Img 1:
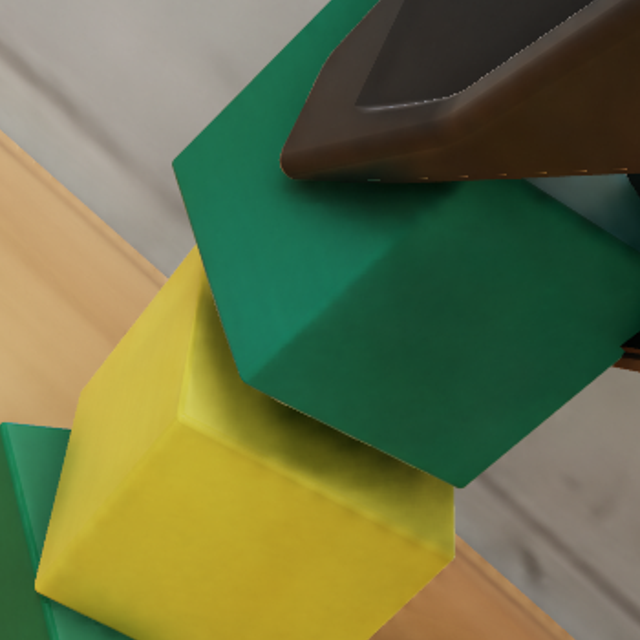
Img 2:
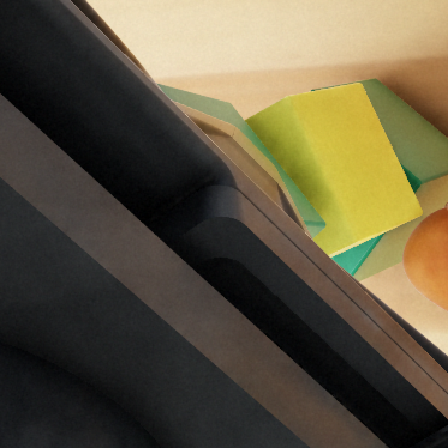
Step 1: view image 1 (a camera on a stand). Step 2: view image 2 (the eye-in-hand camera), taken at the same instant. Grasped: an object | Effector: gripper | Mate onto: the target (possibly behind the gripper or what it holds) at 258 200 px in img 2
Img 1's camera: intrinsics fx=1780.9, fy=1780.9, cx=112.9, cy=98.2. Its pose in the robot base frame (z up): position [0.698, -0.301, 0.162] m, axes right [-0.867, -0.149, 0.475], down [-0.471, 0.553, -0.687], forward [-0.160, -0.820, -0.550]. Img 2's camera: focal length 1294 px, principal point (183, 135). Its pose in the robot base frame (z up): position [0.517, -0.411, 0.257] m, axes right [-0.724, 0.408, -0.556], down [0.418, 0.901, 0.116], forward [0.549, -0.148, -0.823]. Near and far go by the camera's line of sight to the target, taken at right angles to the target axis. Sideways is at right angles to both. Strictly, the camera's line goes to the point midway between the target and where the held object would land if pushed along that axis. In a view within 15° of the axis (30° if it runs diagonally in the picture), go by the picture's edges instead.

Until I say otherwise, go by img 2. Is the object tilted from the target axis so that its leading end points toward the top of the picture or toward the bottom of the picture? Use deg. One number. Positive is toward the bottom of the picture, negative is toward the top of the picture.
10.2
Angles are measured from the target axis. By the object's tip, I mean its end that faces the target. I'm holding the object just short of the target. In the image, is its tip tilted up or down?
Down
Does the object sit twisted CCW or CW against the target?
It sits twisted 17.6° CCW.
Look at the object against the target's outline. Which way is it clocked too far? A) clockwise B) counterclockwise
B
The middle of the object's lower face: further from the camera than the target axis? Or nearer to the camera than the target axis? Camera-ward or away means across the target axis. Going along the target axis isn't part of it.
further
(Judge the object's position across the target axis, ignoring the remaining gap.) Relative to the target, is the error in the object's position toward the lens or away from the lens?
Away from the lens
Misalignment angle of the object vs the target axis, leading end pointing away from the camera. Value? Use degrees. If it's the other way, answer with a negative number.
8.7
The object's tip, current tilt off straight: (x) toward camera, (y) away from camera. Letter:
y
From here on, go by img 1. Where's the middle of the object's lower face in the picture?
(310, 323)
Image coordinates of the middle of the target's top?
(328, 380)
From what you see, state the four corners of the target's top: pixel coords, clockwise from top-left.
(211, 218), (456, 350), (459, 561), (177, 416)
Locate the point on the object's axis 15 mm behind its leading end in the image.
(422, 220)
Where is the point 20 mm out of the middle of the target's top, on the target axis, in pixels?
(449, 246)
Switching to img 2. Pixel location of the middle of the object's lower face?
(222, 215)
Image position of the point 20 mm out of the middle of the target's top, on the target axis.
(197, 219)
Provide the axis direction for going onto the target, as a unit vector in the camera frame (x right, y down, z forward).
[0.56, -0.12, 0.82]
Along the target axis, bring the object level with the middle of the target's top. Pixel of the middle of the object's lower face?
(236, 210)
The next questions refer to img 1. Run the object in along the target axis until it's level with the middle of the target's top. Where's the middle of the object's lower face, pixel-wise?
(283, 355)
